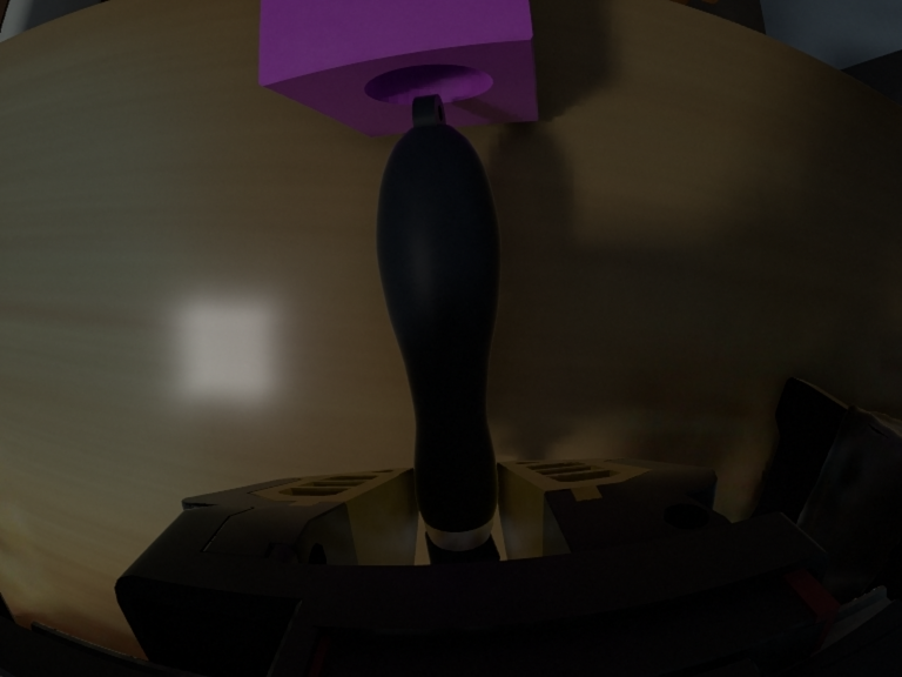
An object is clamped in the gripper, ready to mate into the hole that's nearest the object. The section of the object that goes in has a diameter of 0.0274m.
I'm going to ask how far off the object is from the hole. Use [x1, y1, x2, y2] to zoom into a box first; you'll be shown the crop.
[110, 0, 640, 530]
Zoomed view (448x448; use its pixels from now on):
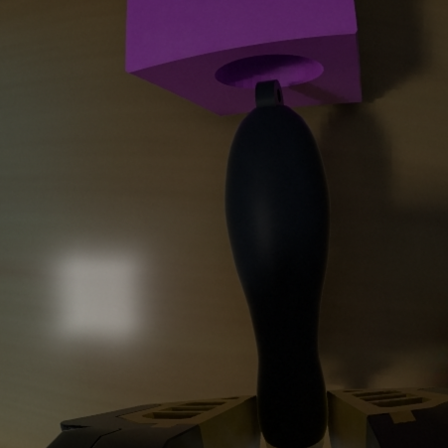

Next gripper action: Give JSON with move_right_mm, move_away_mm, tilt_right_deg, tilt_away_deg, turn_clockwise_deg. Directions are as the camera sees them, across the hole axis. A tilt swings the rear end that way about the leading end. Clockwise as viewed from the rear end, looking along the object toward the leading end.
{"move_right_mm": 0.2, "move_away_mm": 0.3, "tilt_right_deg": 0, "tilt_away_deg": -1, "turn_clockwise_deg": 0}

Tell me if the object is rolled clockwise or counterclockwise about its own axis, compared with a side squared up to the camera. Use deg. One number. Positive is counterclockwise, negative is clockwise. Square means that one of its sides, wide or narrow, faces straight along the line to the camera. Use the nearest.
12.7
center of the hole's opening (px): (269, 73)
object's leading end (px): (268, 81)
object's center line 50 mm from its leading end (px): (281, 263)
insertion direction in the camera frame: [-0.06, -0.97, -0.21]
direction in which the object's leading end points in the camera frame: [-0.07, -0.97, -0.23]
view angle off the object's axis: 73.3°
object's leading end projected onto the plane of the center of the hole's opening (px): (268, 73)
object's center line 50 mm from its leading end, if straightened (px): (280, 263)
